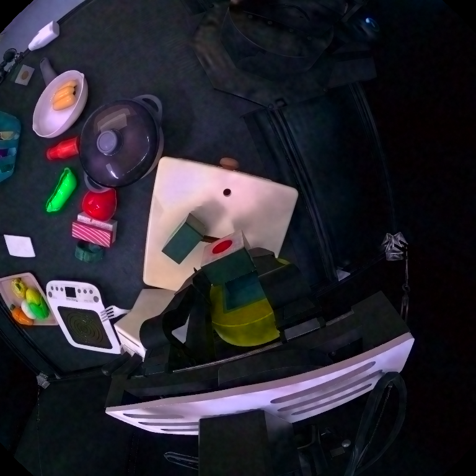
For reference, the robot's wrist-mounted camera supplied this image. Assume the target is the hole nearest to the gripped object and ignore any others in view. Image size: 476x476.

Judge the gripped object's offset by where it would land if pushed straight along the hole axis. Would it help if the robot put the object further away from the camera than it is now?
No
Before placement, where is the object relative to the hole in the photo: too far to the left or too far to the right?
It's too far to the left.
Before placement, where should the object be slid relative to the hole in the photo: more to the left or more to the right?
It should be slid more to the right.
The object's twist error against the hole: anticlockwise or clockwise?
The twist error is clockwise.
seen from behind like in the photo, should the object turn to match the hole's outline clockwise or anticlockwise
anticlockwise
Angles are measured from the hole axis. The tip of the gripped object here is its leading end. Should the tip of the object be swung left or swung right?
It should be swung left.
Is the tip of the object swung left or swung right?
It's swung right.
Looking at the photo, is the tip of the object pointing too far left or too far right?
It's pointing too far right.
